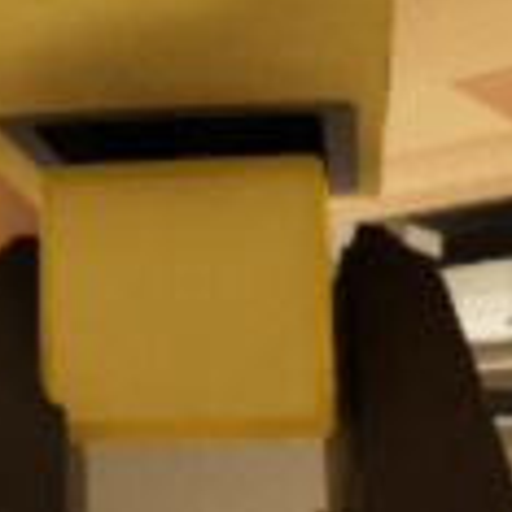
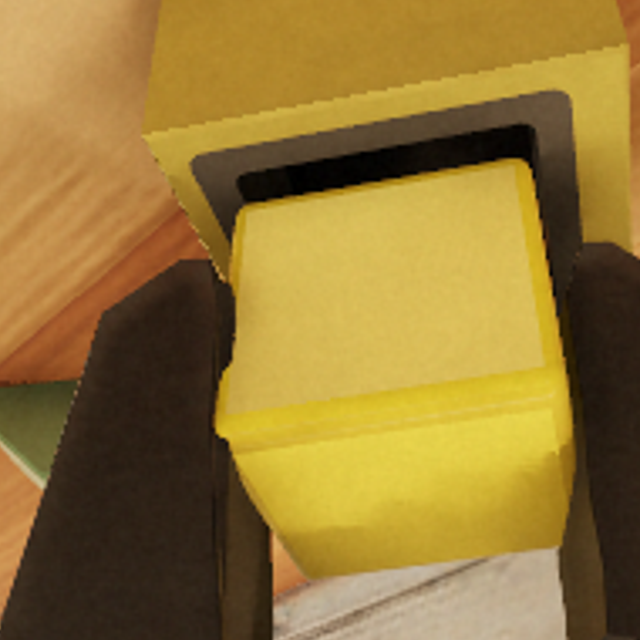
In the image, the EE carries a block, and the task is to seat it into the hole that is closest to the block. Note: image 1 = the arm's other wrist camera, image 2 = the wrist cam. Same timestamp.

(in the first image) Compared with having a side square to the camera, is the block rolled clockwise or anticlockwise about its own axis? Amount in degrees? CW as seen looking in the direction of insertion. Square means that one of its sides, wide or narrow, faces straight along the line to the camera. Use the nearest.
anticlockwise, 8°
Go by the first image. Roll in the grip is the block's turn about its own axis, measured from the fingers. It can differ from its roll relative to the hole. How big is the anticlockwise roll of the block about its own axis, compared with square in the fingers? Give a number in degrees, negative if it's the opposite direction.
9
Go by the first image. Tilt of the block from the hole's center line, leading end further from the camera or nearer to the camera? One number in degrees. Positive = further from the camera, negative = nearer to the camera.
-3
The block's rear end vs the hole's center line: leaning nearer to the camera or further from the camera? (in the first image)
further
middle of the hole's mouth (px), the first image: (193, 158)
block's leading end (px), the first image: (197, 183)
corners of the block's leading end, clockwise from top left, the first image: (38, 162), (322, 149), (330, 201), (99, 210)
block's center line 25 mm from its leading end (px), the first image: (201, 400)
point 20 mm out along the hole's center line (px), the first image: (192, 328)
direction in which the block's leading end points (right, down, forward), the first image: [-0.03, -0.99, 0.13]
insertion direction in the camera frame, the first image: [-0.02, -0.98, 0.19]
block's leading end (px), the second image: (406, 268)
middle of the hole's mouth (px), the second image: (409, 244)
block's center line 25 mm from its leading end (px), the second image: (416, 462)
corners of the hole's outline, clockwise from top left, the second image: (231, 175), (535, 120), (557, 301), (312, 341)
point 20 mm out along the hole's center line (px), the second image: (421, 395)
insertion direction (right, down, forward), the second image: [-0.07, -0.81, 0.58]
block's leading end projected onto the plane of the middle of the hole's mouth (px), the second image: (405, 247)
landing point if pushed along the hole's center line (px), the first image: (197, 157)
